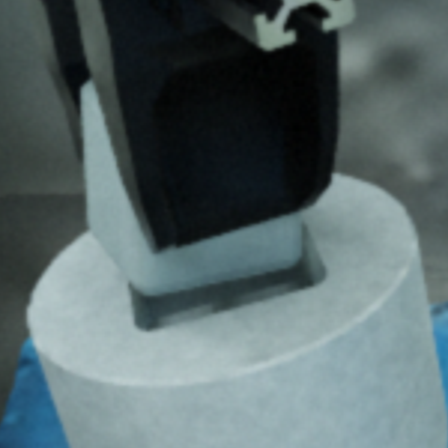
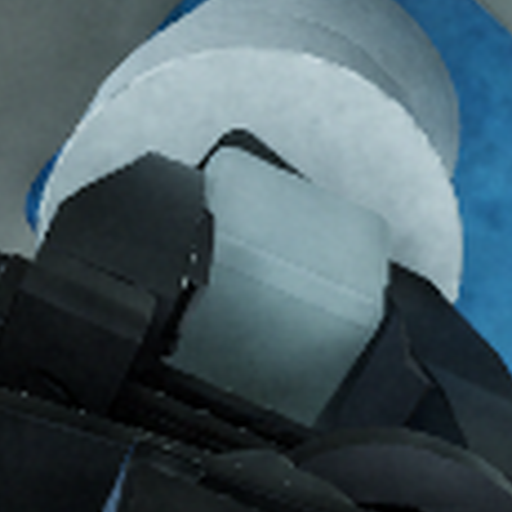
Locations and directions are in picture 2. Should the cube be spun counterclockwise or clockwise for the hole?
Clockwise
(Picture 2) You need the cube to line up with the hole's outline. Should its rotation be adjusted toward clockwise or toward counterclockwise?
It should be adjusted toward clockwise.
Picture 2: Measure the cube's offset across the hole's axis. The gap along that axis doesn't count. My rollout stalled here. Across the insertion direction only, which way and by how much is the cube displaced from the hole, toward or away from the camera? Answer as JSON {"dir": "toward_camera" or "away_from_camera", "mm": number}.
{"dir": "toward_camera", "mm": 2.4}
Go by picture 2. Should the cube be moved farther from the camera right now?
Yes
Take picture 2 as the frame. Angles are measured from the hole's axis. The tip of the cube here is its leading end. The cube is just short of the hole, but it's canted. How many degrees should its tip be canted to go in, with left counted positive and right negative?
+6°
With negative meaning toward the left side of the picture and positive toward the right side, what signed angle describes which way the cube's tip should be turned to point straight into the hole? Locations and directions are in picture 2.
-6°
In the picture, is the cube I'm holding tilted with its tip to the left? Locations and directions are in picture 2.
No
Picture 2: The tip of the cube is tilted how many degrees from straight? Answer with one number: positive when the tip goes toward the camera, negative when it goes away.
+11°
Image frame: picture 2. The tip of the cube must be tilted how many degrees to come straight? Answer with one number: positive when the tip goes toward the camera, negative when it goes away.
-11°
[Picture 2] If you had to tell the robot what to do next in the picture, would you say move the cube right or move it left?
I'd say move it left.
